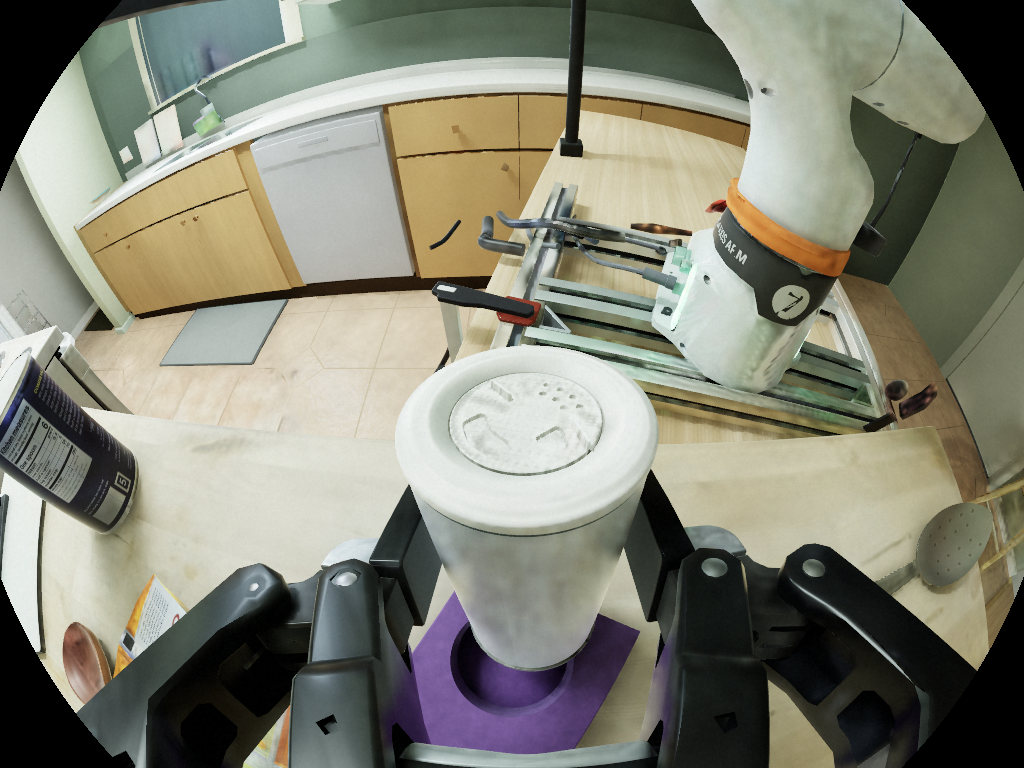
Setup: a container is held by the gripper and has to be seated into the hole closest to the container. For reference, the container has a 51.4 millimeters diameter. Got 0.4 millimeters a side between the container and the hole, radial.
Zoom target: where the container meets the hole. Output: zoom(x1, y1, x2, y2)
zoom(280, 198, 850, 768)
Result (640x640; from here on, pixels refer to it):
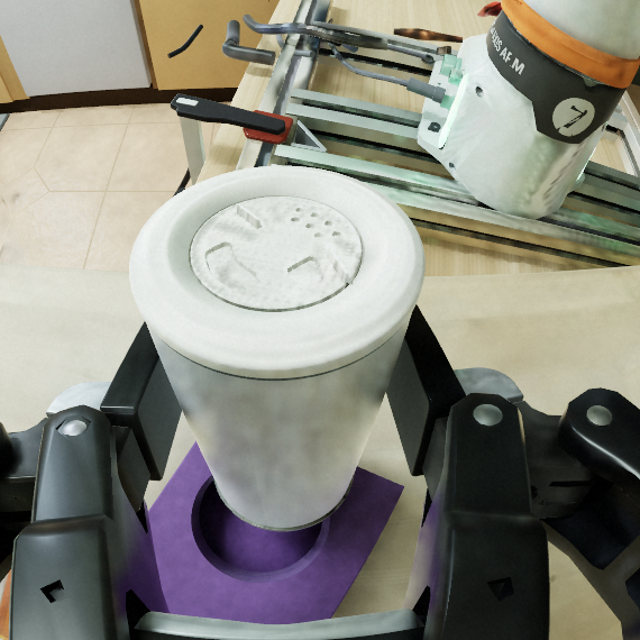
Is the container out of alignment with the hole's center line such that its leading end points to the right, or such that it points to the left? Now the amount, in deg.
3° right
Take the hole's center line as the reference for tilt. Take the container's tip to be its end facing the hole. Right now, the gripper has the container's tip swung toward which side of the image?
Right
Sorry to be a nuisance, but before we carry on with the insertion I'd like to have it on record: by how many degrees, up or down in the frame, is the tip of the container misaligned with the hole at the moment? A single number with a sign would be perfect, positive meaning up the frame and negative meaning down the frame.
-17°
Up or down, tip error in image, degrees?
Down 17°
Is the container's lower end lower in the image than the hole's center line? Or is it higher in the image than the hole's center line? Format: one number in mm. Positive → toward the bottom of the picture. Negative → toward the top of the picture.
-21.8
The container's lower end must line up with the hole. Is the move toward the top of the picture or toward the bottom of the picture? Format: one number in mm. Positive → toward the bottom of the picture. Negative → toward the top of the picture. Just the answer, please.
21.8
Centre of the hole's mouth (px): (260, 520)
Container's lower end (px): (283, 466)
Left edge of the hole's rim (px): (191, 518)
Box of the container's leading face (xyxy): [213, 407, 354, 531]
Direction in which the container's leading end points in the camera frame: [0.05, 0.81, 0.58]
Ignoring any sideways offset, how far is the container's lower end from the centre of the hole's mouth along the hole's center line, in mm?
Hard to tell from nearly end-on: roughly 0 to 16 mm. A look from the side would settle it.
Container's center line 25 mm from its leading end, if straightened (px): (287, 463)
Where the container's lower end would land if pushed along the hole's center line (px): (282, 467)
